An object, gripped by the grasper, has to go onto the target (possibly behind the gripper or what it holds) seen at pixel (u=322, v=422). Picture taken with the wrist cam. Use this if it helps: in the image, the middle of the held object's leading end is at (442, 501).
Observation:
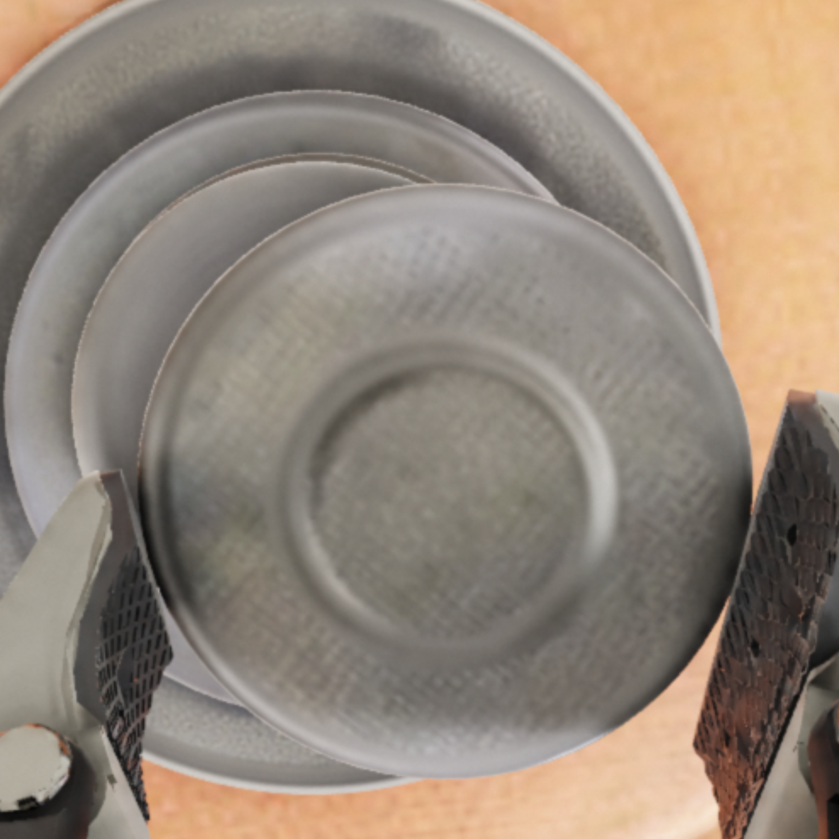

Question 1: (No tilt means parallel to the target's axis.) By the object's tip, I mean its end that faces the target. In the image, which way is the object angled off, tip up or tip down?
Tip up
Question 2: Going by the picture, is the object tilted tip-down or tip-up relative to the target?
tip-up
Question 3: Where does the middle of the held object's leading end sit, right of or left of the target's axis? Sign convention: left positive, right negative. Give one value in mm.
-16.1
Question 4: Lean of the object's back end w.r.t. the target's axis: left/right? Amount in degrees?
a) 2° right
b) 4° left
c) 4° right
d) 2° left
b
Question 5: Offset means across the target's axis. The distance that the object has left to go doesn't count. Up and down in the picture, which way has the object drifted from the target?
Down
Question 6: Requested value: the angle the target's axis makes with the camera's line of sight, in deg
8°
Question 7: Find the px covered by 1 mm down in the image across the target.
6.6
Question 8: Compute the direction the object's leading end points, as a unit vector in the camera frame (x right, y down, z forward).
[0.03, -0.28, 0.96]
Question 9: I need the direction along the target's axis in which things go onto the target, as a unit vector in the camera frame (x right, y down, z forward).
[-0.04, -0.21, 0.98]
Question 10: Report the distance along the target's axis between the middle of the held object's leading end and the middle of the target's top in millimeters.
Can't tell exactly when looking along the axis: probably 16 to 33 mm. A look from the side would help.
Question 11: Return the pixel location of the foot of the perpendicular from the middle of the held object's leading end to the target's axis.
(311, 455)
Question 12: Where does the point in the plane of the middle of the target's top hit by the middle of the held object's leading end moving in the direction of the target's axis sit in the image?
(428, 460)
